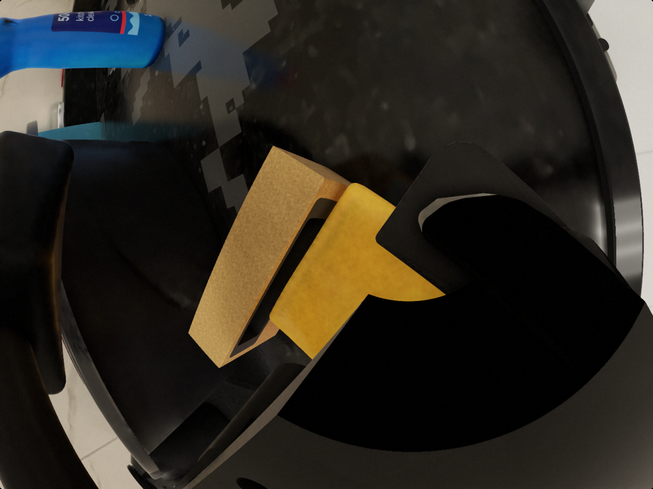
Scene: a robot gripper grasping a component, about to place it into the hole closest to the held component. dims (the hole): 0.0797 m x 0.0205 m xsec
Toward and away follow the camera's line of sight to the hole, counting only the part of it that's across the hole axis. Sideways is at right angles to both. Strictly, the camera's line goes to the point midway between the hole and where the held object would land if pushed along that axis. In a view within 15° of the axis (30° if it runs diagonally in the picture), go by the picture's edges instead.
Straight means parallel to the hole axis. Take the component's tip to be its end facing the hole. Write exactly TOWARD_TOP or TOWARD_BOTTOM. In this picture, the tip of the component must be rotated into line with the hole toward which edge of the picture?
TOWARD_BOTTOM
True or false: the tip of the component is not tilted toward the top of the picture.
False
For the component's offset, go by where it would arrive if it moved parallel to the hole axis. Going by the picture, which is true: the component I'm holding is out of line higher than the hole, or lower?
higher
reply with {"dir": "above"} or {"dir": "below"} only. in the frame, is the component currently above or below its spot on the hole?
{"dir": "above"}
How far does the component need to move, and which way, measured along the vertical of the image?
23.2 mm toward the bottom
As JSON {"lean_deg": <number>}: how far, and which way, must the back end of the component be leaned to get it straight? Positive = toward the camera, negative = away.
{"lean_deg": -3}
